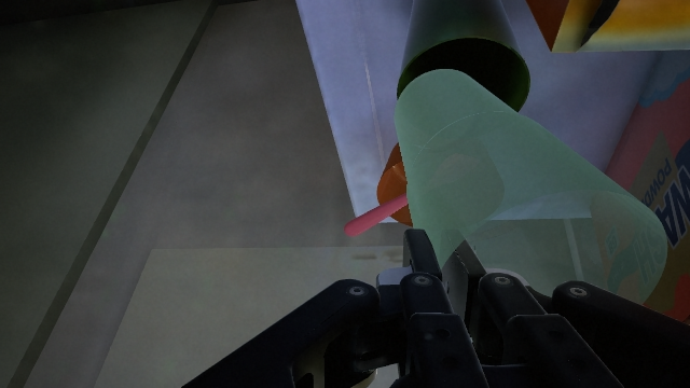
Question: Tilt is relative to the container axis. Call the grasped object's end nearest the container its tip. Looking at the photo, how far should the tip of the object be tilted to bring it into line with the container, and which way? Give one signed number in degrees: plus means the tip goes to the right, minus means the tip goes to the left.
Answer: 14°
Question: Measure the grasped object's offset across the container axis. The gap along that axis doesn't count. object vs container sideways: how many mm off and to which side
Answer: 15 mm, left
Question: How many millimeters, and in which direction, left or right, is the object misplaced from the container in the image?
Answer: 15 mm, left
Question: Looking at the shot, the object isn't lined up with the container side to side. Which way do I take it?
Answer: Right
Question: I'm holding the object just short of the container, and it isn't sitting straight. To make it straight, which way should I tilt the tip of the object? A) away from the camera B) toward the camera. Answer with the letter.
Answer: B
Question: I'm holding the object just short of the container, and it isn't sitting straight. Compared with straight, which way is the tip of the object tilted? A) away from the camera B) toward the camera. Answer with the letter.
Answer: A
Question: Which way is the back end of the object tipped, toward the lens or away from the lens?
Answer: Toward the lens
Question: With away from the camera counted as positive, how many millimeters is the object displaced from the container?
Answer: 2 mm
